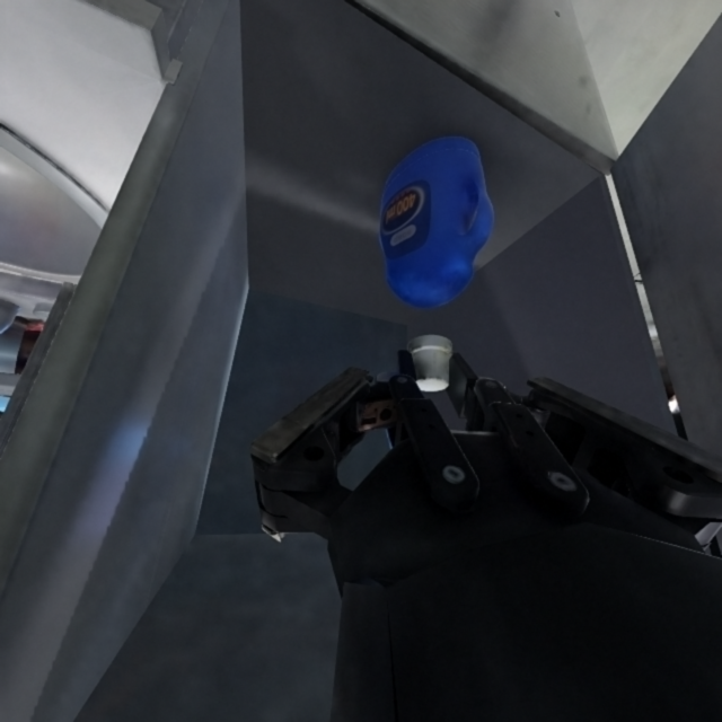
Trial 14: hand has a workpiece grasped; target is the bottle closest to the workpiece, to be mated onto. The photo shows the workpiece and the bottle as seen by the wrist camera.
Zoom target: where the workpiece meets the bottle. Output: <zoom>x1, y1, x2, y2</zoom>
<zoom>370, 260, 540, 430</zoom>
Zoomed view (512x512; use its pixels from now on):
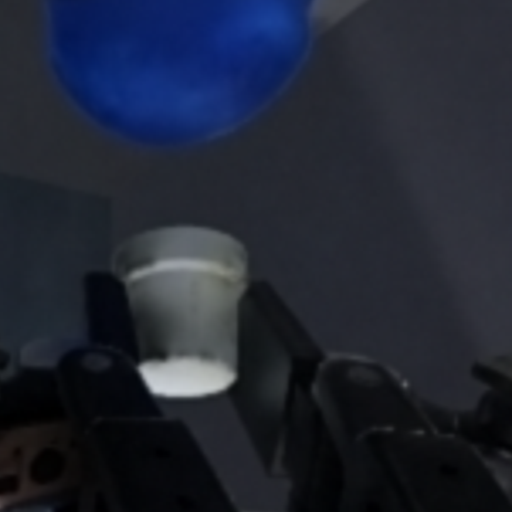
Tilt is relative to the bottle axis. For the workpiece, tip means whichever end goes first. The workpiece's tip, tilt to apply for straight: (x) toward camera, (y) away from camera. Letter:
x
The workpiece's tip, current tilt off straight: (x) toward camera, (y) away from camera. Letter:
y
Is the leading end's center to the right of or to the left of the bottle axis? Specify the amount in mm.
Left, 2.3 mm
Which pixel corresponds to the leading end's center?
[177, 259]
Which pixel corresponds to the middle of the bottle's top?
[186, 130]
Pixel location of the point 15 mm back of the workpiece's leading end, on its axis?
[179, 329]
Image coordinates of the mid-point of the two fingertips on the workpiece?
[170, 322]
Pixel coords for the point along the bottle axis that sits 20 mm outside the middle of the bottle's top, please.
[188, 220]
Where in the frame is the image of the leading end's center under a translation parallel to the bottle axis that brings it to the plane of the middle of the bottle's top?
[175, 130]
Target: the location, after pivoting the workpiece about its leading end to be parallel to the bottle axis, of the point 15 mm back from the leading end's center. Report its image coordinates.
[179, 333]
